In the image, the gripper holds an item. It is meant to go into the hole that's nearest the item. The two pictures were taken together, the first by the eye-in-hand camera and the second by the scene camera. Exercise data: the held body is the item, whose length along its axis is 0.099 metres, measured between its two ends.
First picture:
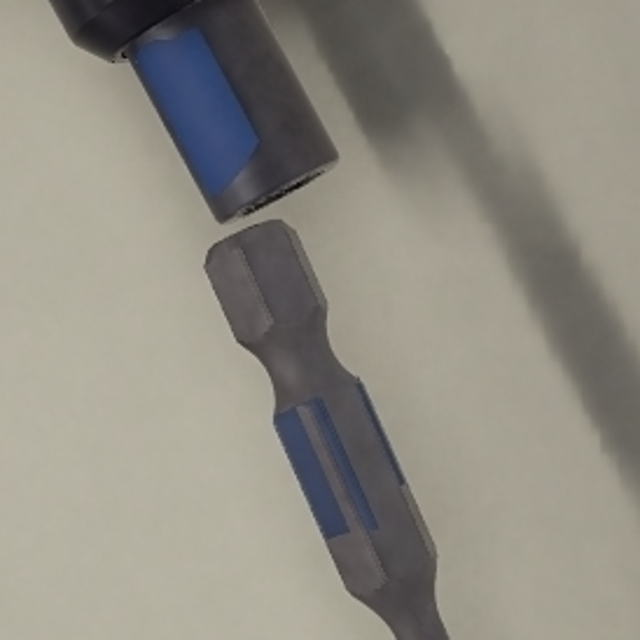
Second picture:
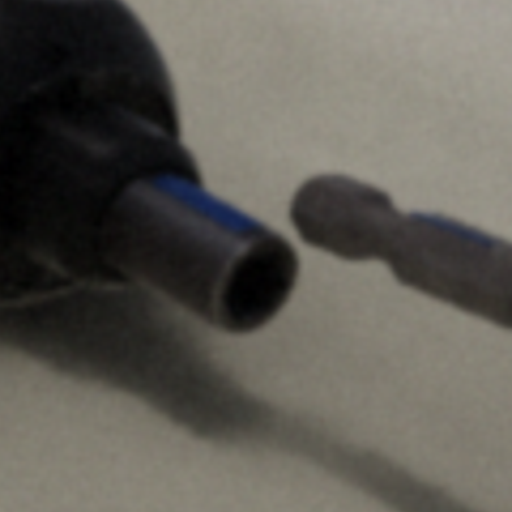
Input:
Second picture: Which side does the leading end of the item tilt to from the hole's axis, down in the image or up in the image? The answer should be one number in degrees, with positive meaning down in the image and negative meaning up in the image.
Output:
+5
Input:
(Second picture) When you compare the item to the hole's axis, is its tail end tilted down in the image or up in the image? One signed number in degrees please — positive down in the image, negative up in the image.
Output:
-5
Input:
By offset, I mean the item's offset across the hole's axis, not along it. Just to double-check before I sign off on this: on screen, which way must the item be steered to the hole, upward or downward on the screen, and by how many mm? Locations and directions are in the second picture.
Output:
Downward, 9 mm
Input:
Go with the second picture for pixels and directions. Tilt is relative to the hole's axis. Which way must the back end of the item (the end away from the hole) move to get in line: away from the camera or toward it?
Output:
Away from the camera
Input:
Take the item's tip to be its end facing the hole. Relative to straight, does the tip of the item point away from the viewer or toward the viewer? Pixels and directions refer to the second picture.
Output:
away
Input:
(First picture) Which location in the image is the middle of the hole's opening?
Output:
(281, 193)
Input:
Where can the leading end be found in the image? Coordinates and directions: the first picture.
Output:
(243, 233)
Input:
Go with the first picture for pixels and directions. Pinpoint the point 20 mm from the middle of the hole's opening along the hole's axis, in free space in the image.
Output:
(410, 431)
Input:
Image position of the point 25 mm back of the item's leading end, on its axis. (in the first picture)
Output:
(390, 566)
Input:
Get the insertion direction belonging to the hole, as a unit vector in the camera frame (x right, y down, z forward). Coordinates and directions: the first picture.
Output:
[-0.47, -0.88, -0.06]
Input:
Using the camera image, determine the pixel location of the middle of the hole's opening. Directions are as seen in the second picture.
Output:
(257, 286)
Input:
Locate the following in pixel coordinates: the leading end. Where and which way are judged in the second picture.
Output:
(312, 203)
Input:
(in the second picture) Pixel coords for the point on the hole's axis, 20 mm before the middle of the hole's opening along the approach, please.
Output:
(420, 381)
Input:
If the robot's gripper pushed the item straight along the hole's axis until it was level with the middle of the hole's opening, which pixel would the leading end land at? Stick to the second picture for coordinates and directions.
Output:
(299, 196)
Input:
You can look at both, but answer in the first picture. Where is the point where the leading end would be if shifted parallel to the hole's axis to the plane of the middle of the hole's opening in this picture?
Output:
(232, 213)
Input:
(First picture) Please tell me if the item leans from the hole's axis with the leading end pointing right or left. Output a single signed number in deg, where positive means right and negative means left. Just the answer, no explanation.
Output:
+5
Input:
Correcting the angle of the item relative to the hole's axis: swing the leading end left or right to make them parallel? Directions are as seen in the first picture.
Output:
left
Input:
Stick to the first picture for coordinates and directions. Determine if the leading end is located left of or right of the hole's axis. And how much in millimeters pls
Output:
left, 4 mm
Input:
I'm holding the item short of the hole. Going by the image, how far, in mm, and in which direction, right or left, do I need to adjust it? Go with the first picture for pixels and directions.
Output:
4 mm, right
